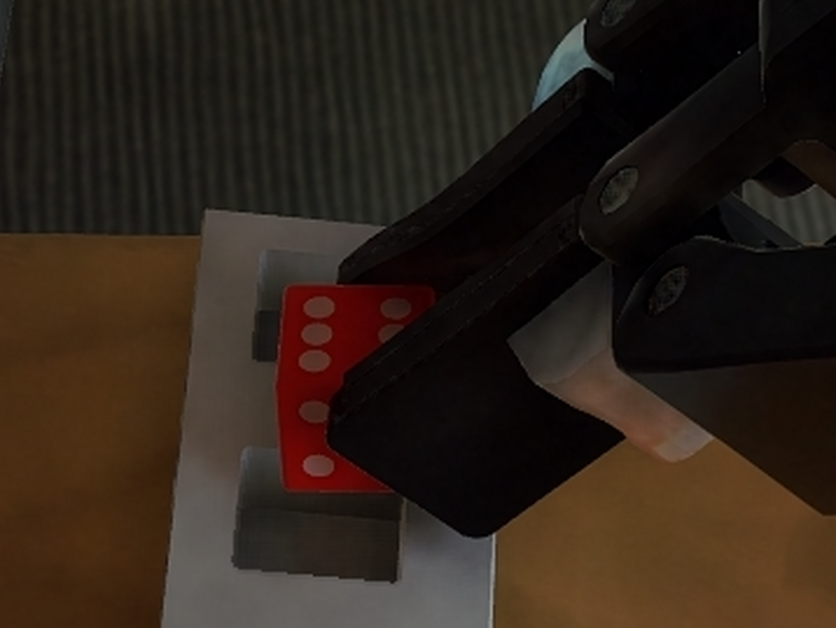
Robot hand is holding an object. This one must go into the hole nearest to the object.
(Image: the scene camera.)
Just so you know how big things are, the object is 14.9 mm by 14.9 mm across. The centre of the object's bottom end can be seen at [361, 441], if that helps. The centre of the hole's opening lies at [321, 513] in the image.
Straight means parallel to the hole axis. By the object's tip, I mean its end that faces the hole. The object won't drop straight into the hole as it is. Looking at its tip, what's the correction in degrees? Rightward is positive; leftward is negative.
-7°
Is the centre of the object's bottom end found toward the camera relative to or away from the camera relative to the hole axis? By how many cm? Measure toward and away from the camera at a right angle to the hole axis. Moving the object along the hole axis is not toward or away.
away, 0.71 cm
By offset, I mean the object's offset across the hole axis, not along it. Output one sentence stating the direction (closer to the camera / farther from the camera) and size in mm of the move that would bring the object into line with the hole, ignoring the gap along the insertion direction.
Move it 7.1 mm closer to the camera.
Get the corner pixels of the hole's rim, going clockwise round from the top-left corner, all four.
[242, 445], [408, 461], [401, 583], [231, 568]
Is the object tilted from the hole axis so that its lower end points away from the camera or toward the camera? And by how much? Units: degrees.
0 deg
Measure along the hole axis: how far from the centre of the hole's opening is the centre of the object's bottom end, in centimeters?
0.36 cm
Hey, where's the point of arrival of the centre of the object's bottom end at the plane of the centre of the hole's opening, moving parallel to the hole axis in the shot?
[358, 466]
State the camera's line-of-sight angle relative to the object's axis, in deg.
45 deg
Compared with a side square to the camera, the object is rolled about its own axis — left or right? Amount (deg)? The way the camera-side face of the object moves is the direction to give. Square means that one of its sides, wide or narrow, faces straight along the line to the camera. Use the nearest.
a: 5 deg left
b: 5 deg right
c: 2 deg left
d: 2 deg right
a
